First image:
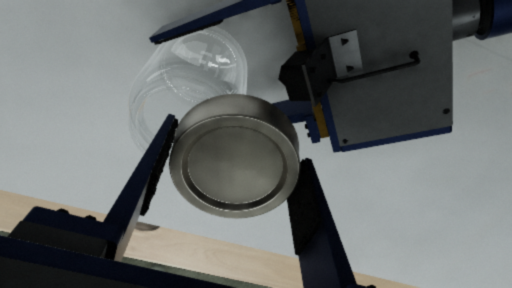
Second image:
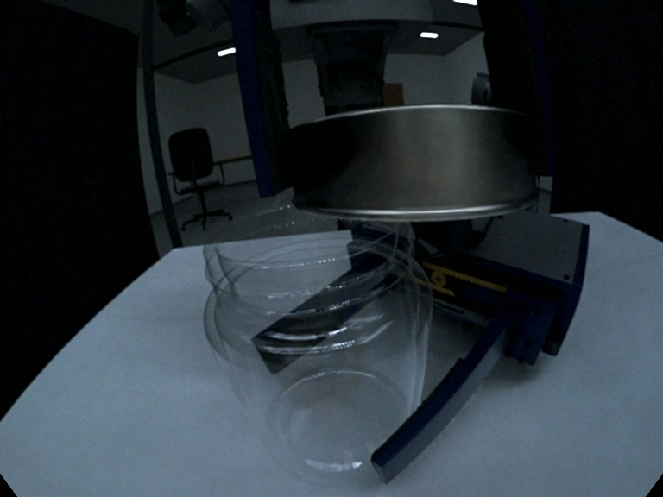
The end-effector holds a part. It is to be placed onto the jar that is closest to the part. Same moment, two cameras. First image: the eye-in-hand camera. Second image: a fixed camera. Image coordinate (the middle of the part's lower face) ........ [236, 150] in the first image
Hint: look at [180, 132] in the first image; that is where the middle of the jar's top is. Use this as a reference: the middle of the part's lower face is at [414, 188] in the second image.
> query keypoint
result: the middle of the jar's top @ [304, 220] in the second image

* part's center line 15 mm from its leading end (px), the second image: [411, 138]

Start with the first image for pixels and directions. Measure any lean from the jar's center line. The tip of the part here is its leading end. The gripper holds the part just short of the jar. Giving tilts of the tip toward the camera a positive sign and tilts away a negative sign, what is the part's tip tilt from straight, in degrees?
-2°

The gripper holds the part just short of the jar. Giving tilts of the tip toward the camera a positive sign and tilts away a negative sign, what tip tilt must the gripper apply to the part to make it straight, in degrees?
+2°
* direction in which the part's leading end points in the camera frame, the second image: [0.12, 0.93, 0.35]

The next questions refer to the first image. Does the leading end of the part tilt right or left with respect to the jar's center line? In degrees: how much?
1 degree right

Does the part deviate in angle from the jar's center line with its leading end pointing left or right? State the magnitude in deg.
1 degree right
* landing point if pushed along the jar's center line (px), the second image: [415, 207]
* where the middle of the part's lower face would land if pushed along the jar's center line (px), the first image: [236, 145]
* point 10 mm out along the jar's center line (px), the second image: [300, 186]
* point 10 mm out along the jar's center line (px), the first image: [177, 142]
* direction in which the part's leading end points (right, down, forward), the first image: [-0.01, -0.54, 0.84]
